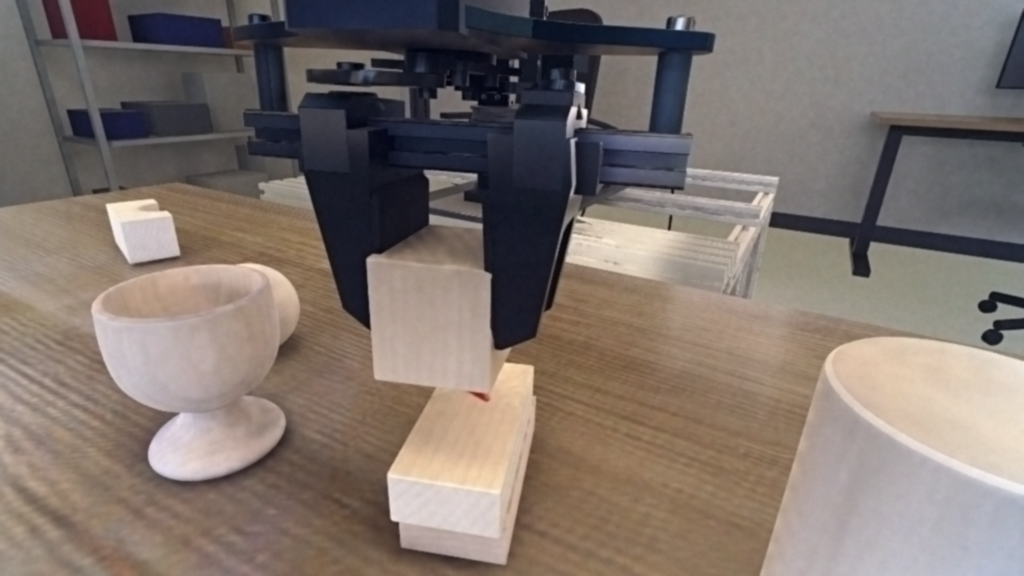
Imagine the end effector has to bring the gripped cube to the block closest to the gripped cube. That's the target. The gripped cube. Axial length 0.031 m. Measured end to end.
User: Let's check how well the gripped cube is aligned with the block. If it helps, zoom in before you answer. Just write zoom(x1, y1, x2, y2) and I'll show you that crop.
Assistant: zoom(140, 106, 610, 576)
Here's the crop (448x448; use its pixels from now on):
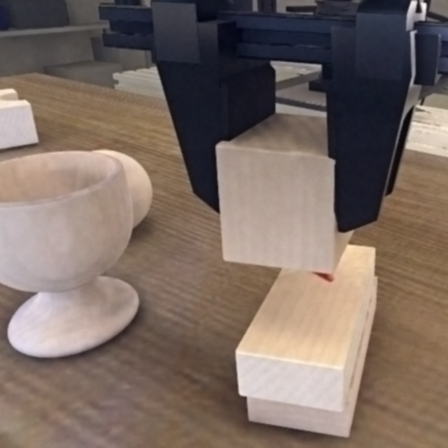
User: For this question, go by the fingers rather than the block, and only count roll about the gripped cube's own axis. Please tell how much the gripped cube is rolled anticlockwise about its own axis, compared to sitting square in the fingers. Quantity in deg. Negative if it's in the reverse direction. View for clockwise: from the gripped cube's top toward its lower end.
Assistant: 3
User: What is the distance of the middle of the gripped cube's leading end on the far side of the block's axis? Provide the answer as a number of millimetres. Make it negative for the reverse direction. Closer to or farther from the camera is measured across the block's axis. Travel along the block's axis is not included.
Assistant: -9
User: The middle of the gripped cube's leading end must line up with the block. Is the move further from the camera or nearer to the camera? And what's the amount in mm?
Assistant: 9 mm further
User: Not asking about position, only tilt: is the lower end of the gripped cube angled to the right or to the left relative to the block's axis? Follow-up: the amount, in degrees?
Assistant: 0 deg
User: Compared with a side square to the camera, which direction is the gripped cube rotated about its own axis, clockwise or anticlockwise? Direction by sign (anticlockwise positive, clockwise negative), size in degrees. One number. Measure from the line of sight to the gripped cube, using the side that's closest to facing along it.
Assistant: -20
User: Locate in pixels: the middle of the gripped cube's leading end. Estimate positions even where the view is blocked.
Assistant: (296, 239)
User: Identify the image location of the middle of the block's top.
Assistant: (317, 290)
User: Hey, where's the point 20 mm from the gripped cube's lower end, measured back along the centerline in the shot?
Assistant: (294, 172)
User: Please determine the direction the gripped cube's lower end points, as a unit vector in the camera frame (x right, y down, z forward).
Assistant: [-0.02, 0.93, 0.38]
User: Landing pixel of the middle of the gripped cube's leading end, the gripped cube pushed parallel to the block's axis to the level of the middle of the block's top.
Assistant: (297, 309)
